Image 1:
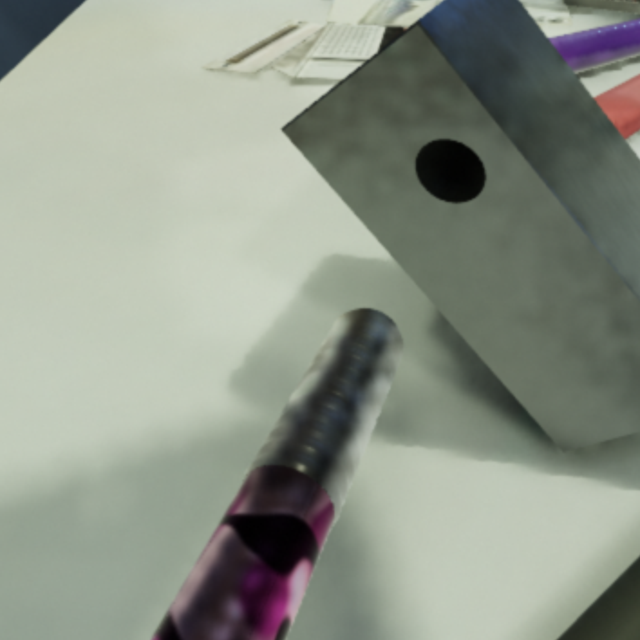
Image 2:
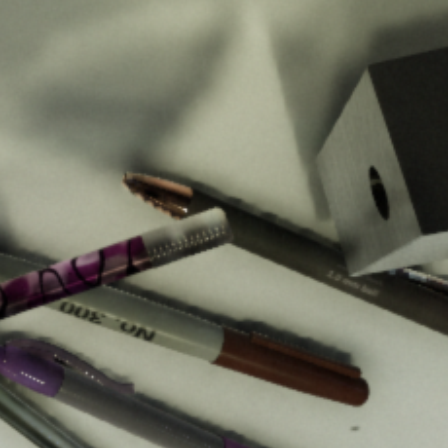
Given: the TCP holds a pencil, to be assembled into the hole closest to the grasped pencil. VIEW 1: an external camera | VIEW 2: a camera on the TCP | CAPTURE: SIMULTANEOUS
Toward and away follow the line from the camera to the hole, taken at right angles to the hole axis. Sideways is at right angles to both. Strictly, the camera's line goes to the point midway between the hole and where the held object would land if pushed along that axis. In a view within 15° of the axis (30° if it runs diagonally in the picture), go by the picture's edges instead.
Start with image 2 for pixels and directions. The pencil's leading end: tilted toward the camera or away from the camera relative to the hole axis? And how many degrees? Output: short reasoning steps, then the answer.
If it were straight, the pencil would be seen about 87° from end-on
It's seen about 84° from end-on
Its tail end leans 87 - 84 = 3° toward the camera, so its leading end points away from the camera
Final answer: 3° away

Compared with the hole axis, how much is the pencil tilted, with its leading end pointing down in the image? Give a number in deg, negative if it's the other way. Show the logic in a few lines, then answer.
Leading end at (227, 223)
30 mm back along its center line: (98, 267)
If it were straight, that would be at (93, 249)
The difference has a component of 18.1 px down in the image
At about 4.49 px/mm, that's 18.1 / 4.49 = 4.0 mm
Its tail end leans asin(4.0 / 30) = 8° that way, so its leading end points up in the image
Final answer: -8
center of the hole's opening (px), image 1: (449, 171)
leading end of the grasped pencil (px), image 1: (370, 334)
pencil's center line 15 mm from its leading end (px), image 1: (308, 460)
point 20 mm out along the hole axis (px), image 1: (401, 253)
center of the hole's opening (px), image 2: (378, 193)
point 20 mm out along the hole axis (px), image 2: (281, 212)
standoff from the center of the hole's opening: 31.6 mm
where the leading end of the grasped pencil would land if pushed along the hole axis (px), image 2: (376, 193)
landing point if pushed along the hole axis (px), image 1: (456, 181)

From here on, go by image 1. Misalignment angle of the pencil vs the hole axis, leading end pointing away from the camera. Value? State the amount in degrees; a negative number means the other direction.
+8

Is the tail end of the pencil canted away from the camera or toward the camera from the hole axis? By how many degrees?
8° toward
